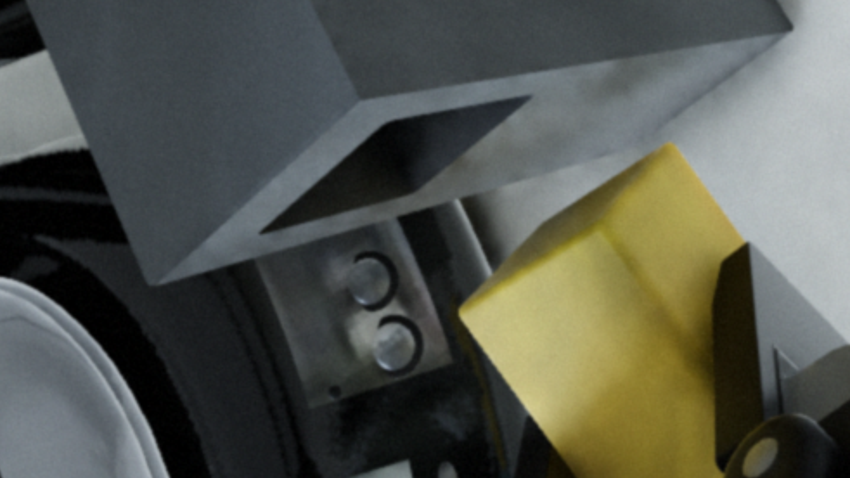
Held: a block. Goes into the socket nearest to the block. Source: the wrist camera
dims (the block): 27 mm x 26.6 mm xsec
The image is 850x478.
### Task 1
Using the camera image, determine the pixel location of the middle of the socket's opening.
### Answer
(401, 162)
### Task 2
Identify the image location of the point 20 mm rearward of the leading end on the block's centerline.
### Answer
(655, 341)
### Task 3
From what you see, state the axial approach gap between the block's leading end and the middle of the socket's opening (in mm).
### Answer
15.4
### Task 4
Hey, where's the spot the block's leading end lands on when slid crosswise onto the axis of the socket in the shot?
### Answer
(457, 270)
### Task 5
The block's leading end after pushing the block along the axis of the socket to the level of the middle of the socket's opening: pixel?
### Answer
(513, 122)
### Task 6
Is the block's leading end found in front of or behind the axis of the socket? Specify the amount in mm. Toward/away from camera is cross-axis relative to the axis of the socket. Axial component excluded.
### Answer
10.0 mm behind
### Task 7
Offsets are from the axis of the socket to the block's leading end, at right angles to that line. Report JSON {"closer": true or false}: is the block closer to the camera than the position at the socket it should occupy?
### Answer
{"closer": false}
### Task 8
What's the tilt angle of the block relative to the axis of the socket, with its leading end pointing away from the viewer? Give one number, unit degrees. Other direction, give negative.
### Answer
-14
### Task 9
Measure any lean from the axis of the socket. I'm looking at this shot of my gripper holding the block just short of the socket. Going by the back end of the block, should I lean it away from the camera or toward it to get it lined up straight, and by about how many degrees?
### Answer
Toward the camera, 14°
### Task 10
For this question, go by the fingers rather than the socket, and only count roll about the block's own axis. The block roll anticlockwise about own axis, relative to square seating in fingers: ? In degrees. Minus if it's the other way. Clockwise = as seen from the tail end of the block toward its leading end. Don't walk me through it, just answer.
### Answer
12
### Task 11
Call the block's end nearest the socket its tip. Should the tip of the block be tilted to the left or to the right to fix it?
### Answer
The tip should be tilted to the right.
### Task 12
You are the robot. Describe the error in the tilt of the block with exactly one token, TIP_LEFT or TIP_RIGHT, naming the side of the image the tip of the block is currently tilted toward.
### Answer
TIP_LEFT
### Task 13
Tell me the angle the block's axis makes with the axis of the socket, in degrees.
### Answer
17
